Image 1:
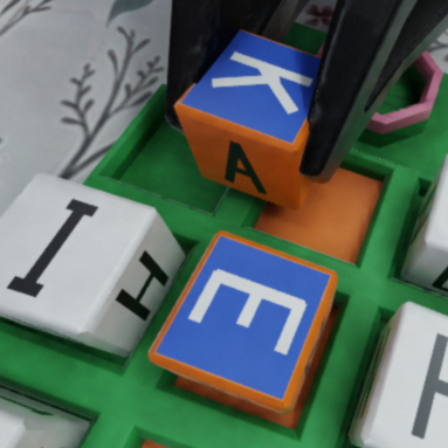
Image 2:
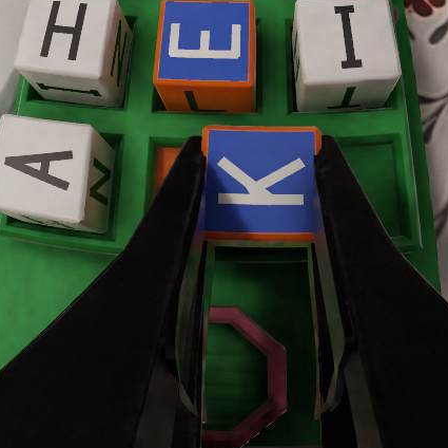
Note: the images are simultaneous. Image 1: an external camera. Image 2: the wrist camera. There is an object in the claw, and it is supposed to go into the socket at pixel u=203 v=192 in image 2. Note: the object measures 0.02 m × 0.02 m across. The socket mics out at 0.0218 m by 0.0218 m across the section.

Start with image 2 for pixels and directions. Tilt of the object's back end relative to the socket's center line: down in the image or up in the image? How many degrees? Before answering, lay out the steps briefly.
Lower end at (260,198)
20 mm back along its center line: (261,181)
If it were straight, that would be at (259,181)
The difference has a component of 0.0 px down in the image
At about 5.78 px/mm, that's 0.0 / 5.78 = 0.0 mm
Its back end leans asin(0.0 / 20) = 0° that way
=> 0°
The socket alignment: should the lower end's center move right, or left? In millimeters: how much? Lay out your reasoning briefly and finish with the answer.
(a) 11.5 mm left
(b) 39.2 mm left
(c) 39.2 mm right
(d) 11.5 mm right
Lower end at (260,198), socket at (203,192)
Gap along the axis ≈ 5.3 mm
Pushed straight in, it lands at (260,202)
Its miss has a component of 57.2 px right
Scale that way ≈ 4.97 px/mm
Offset = 57.2 / 4.97 = 11.5 mm
=> a
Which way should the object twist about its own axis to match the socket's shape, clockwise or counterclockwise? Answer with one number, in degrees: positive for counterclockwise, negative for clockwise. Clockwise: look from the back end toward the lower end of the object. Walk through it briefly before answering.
Across its lower end, its midline runs from (208,197) to (312,198)
Matched to the socket, that would run from (208,198) to (312,197)
So it's rolled about 1° clockwise
=> 1
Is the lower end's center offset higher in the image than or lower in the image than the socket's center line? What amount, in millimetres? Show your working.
Lower end at (260,198), socket at (203,192)
Gap along the axis ≈ 5.3 mm
Pushed straight in, it lands at (260,202)
Its miss has a component of 8.7 px down in the image
Scale that way ≈ 4.6 px/mm
Offset = 8.7 / 4.6 = 1.9 mm
=> 1.9 mm lower
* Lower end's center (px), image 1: (271,154)
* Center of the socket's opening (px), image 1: (322,195)
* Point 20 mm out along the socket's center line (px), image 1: (327,136)
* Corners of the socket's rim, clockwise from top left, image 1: (290,133), (392,169), (358,266), (242,225)
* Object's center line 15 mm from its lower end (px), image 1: (265,103)
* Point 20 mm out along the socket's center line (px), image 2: (192,174)
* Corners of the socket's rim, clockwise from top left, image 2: (150,137), (261,140), (262,247), (143,243)
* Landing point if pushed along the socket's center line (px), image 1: (273,169)
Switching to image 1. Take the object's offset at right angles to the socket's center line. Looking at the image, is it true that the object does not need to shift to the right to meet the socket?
No
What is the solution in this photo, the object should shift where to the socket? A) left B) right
B
